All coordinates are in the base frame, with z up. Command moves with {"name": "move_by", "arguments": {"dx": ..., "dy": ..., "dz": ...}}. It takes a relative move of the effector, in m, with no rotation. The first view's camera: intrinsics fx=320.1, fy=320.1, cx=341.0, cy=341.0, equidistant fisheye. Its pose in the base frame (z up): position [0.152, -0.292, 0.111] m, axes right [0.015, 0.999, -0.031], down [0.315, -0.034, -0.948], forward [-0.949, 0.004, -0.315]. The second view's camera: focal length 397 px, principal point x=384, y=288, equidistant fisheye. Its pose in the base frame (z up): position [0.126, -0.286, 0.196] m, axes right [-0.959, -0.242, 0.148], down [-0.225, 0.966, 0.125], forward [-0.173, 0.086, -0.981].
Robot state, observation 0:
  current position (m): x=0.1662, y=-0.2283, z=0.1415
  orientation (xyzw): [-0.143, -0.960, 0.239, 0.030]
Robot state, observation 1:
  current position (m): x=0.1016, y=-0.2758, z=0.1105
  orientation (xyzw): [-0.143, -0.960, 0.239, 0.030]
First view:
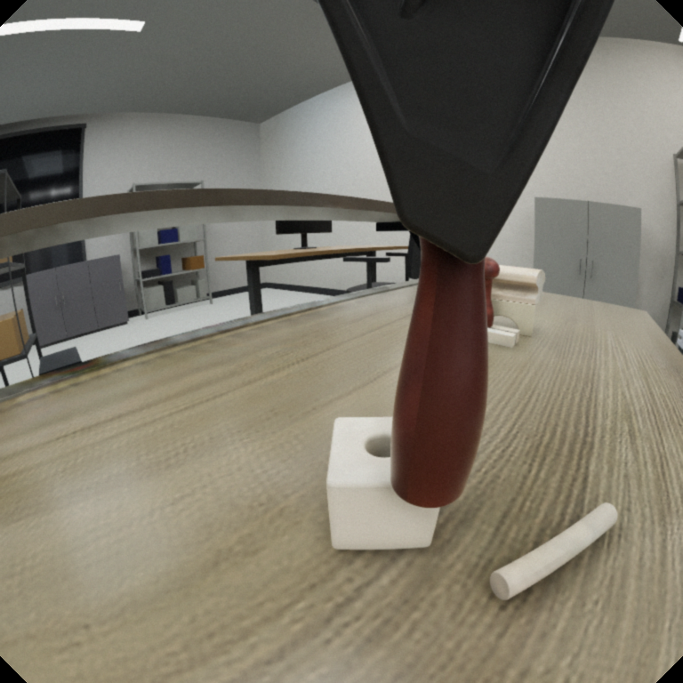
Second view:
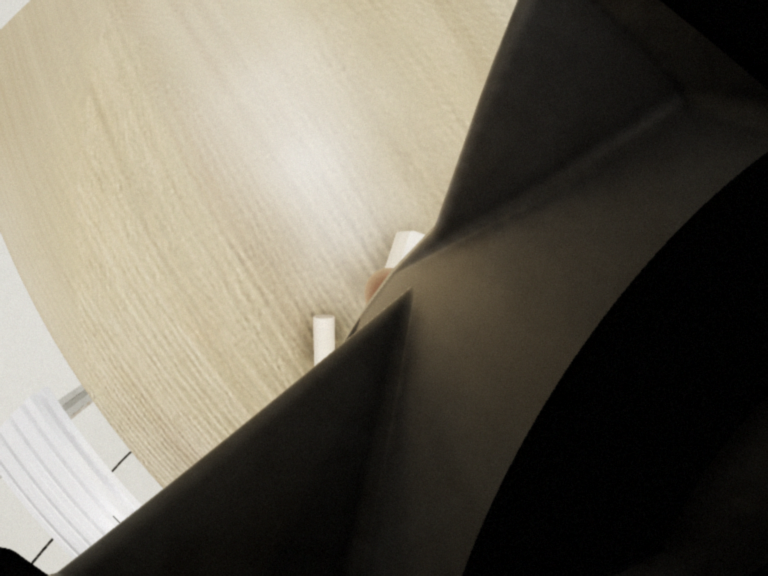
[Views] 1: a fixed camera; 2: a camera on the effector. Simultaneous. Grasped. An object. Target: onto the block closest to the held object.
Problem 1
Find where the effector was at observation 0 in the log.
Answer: x=0.1662, y=-0.2283, z=0.1415

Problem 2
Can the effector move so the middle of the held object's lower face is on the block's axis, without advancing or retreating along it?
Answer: {"name": "move_by", "arguments": {"dx": -0.0164, "dy": -0.0079, "dz": 0.0000}}
